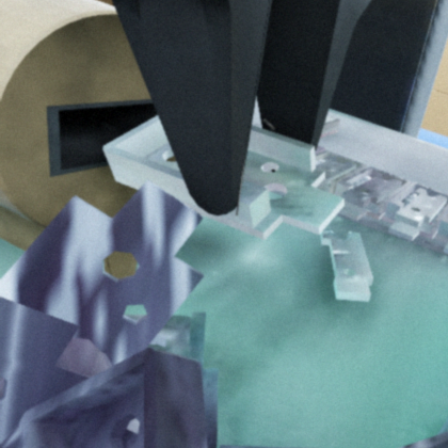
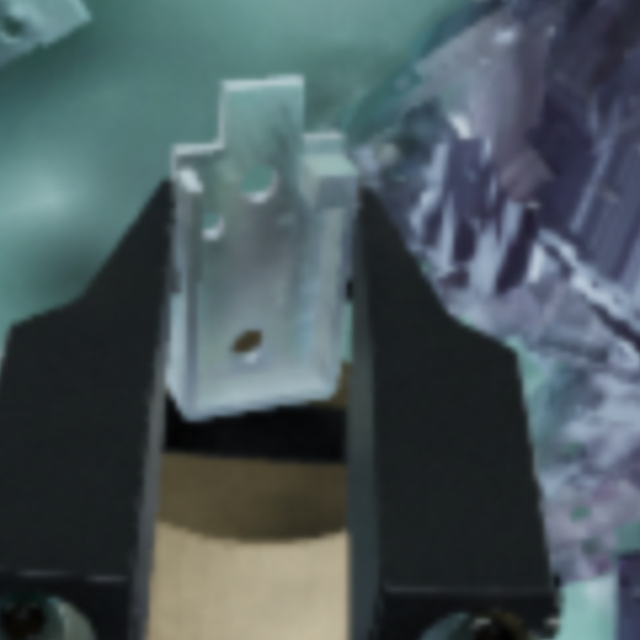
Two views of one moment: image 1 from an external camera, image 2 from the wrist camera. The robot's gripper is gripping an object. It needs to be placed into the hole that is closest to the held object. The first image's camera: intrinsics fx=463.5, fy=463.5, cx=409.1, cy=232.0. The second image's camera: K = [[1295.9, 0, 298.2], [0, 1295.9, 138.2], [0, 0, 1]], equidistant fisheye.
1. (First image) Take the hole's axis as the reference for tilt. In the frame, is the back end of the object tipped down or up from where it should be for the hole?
up
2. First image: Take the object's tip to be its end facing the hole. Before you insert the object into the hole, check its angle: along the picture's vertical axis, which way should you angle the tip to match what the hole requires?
Up
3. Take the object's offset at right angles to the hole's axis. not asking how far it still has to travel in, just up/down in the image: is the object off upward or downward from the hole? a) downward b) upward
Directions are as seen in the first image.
b
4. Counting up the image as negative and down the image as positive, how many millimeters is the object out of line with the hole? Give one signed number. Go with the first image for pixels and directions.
-1.0 mm
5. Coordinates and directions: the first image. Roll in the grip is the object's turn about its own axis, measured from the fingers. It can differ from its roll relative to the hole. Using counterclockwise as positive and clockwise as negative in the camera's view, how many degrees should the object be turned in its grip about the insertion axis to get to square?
-20°
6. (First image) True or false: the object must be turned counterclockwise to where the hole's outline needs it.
False
